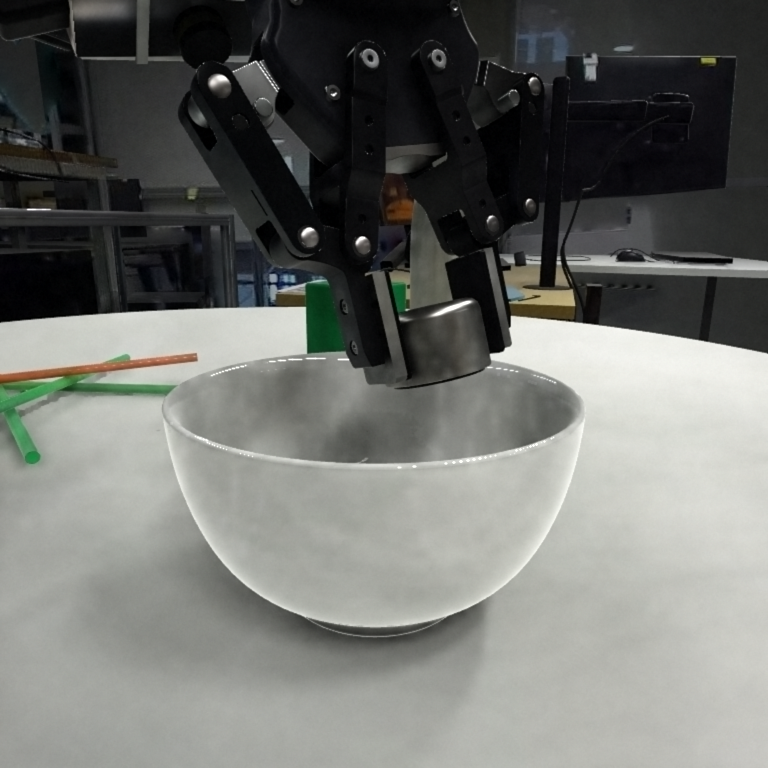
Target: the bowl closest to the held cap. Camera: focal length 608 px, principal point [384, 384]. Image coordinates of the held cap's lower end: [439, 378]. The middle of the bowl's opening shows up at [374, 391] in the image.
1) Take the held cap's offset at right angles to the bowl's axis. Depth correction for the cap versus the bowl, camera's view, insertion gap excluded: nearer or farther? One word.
farther
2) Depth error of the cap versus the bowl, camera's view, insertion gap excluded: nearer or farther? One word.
nearer
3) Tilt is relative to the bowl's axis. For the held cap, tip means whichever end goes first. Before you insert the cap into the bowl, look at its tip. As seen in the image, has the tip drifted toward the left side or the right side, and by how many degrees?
The right side, 13 degrees
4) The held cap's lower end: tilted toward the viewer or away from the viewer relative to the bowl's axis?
toward
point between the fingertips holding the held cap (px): [440, 370]
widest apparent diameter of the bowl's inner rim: 403 px
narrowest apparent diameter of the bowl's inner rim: 114 px
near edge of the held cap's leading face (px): [440, 384]
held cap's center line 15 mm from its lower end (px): [430, 337]
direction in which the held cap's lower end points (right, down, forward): [0.22, 0.97, 0.10]
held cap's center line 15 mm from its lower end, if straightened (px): [440, 337]
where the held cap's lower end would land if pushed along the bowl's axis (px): [438, 397]
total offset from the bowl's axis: 24.9 mm
